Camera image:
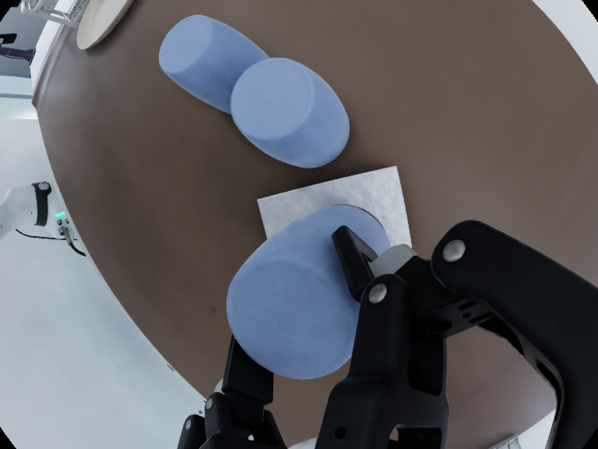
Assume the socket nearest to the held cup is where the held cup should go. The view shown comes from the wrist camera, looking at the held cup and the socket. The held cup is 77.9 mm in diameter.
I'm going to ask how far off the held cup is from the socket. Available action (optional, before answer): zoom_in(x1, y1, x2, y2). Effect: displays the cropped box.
zoom_in(190, 150, 460, 420)
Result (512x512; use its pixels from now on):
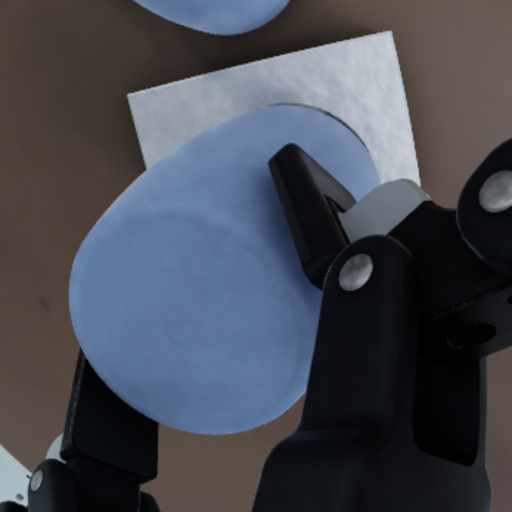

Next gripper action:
Swing the held cup's tail end 6° to the right and 2° further from the camera, pivoting on its leading end. Move the held cup 3.8 mm further from the camera. Then guide it straight in.

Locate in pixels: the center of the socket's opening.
(288, 192)

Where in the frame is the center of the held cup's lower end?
(284, 204)

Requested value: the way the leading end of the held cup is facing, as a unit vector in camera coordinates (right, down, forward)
[0.34, -0.11, 0.93]

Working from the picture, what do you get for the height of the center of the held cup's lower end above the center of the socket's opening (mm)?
28.3 mm

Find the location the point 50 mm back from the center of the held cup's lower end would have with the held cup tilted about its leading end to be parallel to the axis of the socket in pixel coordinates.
(266, 257)

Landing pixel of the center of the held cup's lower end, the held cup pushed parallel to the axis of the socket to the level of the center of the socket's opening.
(290, 184)
